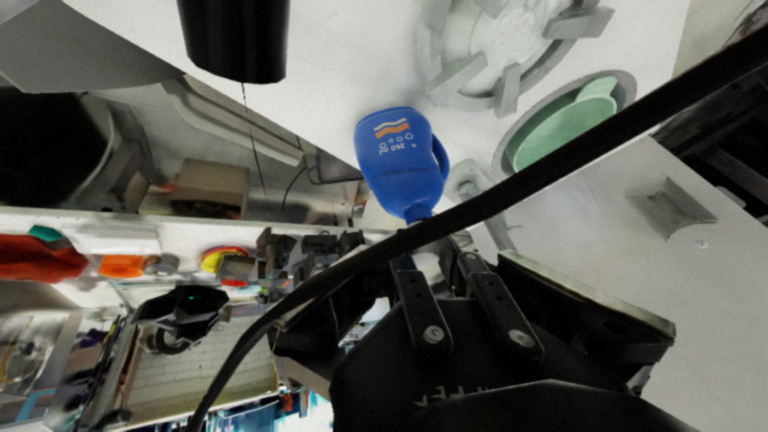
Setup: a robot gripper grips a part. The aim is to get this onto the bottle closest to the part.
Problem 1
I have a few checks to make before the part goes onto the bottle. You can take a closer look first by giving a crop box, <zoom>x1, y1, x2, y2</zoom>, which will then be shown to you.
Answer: <zoom>380, 180, 480, 280</zoom>
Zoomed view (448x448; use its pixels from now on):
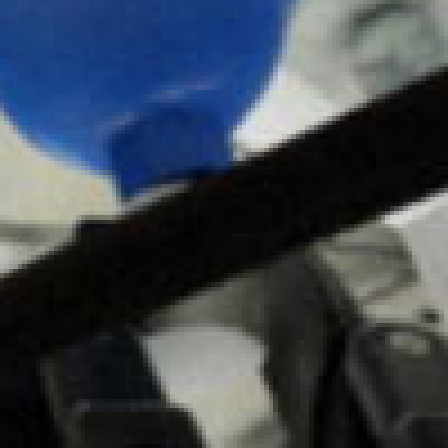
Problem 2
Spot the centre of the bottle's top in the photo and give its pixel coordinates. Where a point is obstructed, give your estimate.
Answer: (183, 200)
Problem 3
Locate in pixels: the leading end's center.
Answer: (188, 231)
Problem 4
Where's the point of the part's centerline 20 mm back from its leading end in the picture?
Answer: (198, 341)
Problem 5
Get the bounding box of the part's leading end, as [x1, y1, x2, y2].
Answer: [108, 179, 268, 277]
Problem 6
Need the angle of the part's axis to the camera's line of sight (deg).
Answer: 53 degrees
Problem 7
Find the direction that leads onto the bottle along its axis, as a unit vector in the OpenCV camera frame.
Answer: [-0.22, -0.81, 0.54]
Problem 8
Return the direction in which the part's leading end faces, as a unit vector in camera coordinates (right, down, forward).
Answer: [0.03, -0.75, 0.66]
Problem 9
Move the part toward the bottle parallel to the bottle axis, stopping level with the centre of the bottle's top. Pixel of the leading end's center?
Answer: (179, 208)
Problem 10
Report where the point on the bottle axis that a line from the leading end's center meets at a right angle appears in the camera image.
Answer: (191, 223)
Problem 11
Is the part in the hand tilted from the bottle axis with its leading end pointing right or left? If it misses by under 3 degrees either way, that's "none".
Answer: Right
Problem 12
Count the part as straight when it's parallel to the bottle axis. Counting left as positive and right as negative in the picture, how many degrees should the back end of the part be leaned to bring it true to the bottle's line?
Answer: -11°
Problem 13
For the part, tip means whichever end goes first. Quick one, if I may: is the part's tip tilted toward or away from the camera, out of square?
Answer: Away
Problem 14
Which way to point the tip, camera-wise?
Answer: Toward the camera.
